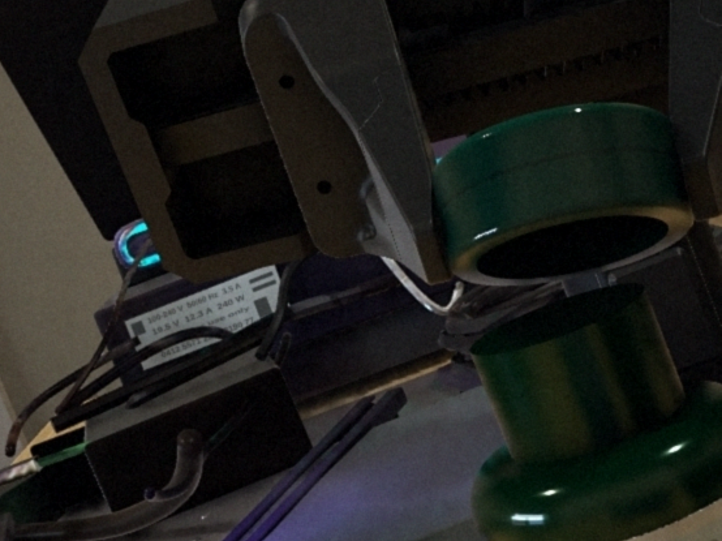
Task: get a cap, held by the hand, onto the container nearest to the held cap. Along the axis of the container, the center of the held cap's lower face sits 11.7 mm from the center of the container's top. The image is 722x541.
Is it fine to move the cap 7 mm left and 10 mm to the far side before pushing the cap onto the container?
No. Tilt the cap's top 9° left and 24° to the near side, pivoting on its bottom. Then make that move, and guide it straight on.
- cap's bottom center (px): (571, 248)
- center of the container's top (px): (555, 318)
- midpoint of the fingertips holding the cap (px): (574, 229)
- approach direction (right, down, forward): [0.38, 0.92, 0.10]
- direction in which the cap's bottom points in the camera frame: [0.14, 0.95, -0.28]
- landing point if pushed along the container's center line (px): (597, 315)
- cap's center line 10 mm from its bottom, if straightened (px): (549, 191)
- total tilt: 26°
